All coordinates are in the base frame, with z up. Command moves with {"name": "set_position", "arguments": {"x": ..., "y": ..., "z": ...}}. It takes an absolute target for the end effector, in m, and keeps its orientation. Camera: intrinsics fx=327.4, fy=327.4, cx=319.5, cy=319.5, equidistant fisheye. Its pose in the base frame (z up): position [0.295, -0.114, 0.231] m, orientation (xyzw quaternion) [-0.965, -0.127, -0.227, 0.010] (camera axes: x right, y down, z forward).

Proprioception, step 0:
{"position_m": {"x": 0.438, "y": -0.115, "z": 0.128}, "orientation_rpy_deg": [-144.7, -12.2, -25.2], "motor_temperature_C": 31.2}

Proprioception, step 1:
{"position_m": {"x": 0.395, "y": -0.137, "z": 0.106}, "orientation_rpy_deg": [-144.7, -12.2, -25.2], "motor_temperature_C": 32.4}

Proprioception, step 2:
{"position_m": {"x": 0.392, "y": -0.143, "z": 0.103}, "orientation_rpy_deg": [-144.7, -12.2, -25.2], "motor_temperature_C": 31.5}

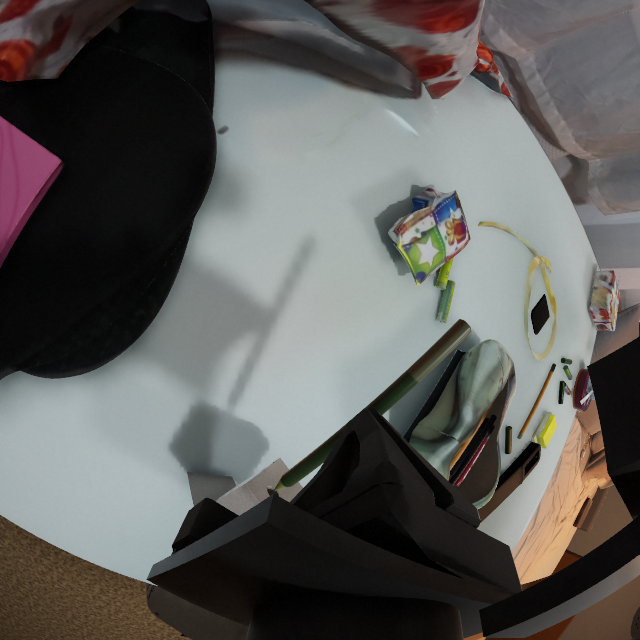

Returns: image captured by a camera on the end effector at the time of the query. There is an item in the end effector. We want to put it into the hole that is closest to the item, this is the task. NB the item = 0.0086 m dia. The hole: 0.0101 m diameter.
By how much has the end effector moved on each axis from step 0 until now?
{"x": -0.046, "y": -0.028, "z": -0.025}

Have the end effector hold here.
{"name": "set_position", "arguments": {"x": 0.392, "y": -0.143, "z": 0.103}}

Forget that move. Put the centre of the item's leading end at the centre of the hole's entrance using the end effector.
{"name": "set_position", "arguments": {"x": 0.391, "y": -0.145, "z": 0.103}}
